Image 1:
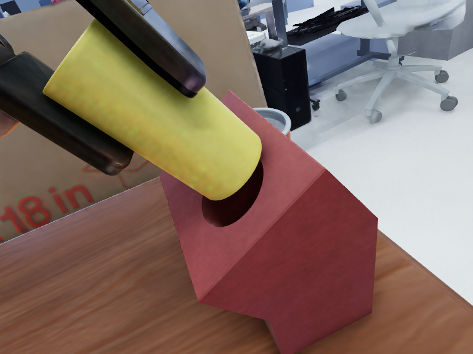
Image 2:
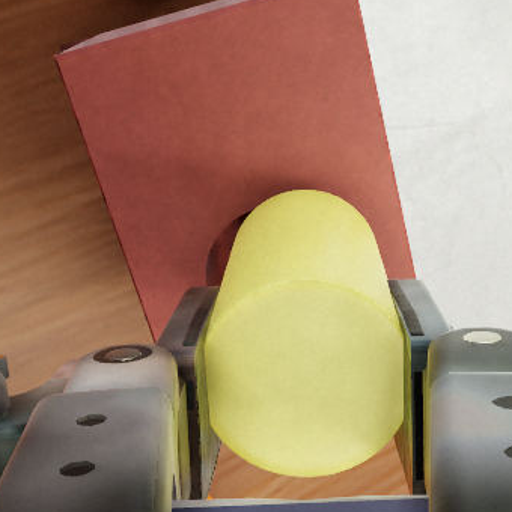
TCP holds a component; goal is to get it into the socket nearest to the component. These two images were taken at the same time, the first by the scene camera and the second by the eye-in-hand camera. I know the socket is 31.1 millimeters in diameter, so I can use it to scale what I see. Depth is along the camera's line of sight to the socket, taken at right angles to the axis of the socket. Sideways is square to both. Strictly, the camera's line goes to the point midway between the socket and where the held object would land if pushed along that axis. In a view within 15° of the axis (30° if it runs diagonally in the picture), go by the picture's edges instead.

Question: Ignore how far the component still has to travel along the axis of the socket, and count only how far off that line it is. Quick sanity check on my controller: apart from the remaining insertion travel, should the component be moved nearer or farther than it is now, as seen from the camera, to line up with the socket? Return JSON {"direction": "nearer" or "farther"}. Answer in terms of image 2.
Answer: {"direction": "farther"}
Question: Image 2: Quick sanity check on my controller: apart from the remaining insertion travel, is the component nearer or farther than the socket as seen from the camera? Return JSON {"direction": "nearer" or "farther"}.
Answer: {"direction": "nearer"}
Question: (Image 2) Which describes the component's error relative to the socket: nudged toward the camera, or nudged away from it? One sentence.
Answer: It's nudged toward the camera.
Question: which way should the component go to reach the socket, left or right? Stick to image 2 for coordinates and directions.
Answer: left
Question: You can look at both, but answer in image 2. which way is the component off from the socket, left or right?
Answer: right
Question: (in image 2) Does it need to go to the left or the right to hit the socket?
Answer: left
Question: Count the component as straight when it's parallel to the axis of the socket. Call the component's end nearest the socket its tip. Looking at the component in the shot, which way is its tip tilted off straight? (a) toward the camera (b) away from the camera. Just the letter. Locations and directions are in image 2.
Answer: b
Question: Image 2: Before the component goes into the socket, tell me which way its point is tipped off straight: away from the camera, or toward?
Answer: Away
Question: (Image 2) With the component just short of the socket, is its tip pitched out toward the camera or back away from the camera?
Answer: Back away from the camera
